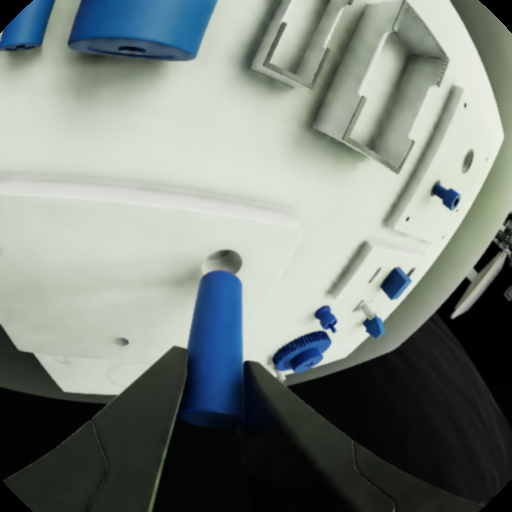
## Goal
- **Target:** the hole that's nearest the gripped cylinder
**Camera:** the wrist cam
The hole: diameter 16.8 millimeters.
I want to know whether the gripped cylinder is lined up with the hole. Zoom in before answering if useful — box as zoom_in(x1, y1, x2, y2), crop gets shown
zoom_in(120, 220, 380, 480)
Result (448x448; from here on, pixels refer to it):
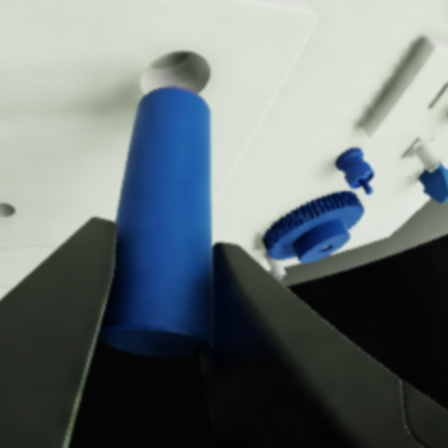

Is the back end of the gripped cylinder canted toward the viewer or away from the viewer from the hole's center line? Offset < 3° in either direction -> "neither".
Toward

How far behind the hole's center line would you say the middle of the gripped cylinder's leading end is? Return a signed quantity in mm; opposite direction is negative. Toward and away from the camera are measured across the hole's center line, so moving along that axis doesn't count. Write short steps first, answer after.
Leading end at (173, 114), hole at (176, 79)
Gap along the axis ≈ 11.3 mm
Pushed straight in, it lands at (162, 79)
Its miss has a component of 3.9 px toward the viewer
Scale that way ≈ 3.03 px/mm
Offset = 3.9 / 3.03 = 1.3 mm
Answer: -1.3

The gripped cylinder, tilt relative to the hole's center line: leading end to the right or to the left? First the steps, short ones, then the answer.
Leading end at (173, 114)
30 mm back along its center line: (162, 235)
If it were straight, that would be at (216, 238)
The difference has a component of 47.4 px to the left
At about 5.9 px/mm, that's 47.4 / 5.9 = 8.0 mm
Its back end leans asin(8.0 / 30) = 15° that way, so its leading end points to the right
Answer: Right
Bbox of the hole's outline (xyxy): [141, 51, 209, 104]
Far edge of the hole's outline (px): (183, 102)
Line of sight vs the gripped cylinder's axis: 42°
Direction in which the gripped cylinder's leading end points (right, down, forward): [-0.05, -0.57, 0.82]
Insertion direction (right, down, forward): [-0.33, -0.63, 0.70]
